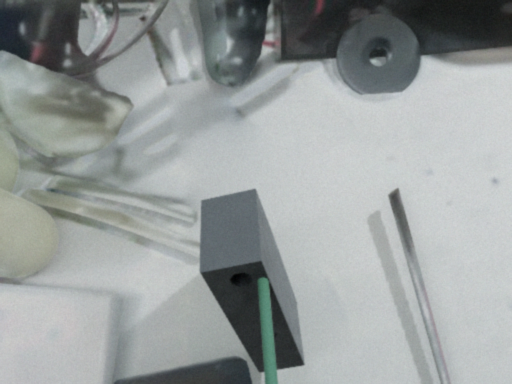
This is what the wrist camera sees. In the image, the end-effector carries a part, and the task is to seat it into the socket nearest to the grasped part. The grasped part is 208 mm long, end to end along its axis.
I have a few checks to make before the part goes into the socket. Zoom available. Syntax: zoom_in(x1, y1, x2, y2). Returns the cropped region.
zoom_in(200, 240, 330, 370)
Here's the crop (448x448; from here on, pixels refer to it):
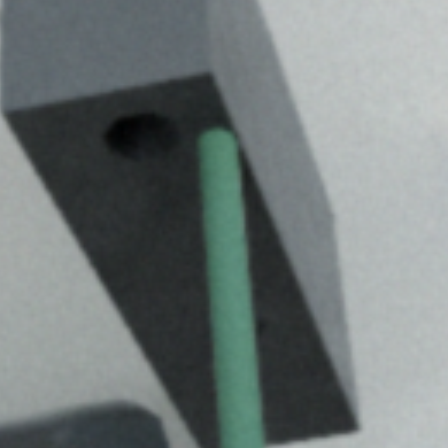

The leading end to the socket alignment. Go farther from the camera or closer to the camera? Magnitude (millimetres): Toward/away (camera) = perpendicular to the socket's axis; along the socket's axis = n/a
closer, 1 mm

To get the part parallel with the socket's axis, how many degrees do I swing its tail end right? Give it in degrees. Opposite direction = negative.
0
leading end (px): (217, 140)
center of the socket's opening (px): (143, 138)
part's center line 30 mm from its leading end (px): (237, 376)
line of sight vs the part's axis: 57°
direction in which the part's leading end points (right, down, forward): [-0.06, -0.73, 0.68]
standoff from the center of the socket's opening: 1 mm
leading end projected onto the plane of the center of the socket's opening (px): (217, 136)
